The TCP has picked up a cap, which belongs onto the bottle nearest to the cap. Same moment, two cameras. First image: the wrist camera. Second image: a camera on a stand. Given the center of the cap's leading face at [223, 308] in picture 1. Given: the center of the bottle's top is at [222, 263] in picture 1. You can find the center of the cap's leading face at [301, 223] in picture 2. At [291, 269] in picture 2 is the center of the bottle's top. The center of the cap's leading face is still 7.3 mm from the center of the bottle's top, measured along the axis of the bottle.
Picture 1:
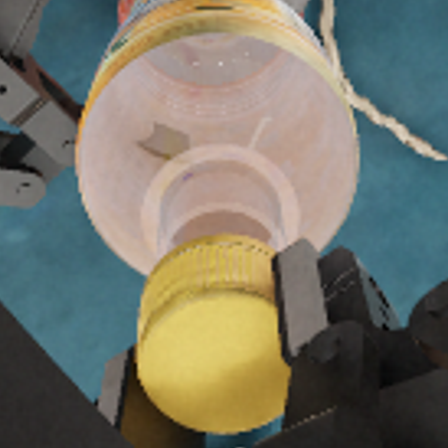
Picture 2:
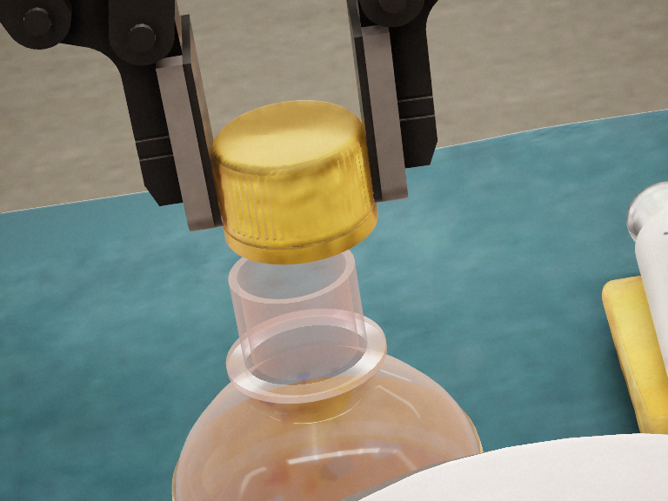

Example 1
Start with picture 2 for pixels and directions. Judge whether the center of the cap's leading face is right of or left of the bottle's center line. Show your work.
Leading end at [301, 223], bottle at [291, 269]
Gap along the axis ≈ 7.3 mm
Pushed straight on, it lands at [306, 255]
Its miss has a component of 17.0 px right
Scale that way ≈ 5.05 px/mm
Offset = 17.0 / 5.05 = 3.4 mm
So: right
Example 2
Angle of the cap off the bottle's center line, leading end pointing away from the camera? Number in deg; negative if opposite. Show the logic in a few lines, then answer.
If it were straight, the cap would be seen about 61° from end-on
It's seen about 60° from end-on
Its tail end leans 61 - 60 = 1° toward the camera, so its leading end points away from the camera
So: 1
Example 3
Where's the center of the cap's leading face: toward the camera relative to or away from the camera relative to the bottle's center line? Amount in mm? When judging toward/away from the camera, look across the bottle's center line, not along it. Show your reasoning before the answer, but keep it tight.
Picture 2: leading end at [301, 223], bottle at [291, 269]
Picture 1: leading end at [223, 308], bottle at [222, 263]
Let g be the gap along the axis, d the offset away from picture 2's camera, and s the offset to the right in picture 2
s ≈ 3.4 mm
In picture 2 it looks 8.6 mm out along the axis: 0.87 g + 0.5 d = 8.6
In picture 1 it looks 0.0 mm across the axis (right is positive): 0.58 d - 0.81 s = 0.0
Solving: g = 7.2 mm, d = 4.7 mm
So: away, 4.7 mm
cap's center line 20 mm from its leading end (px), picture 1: [223, 365]
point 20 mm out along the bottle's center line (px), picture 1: [223, 316]
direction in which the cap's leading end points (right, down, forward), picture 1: [0.03, -0.41, 0.91]
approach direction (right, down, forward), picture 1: [0.02, -0.43, 0.90]
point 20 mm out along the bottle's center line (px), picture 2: [276, 180]
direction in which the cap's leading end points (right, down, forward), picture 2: [0.14, 0.85, 0.51]
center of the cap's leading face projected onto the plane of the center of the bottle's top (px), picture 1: [222, 289]
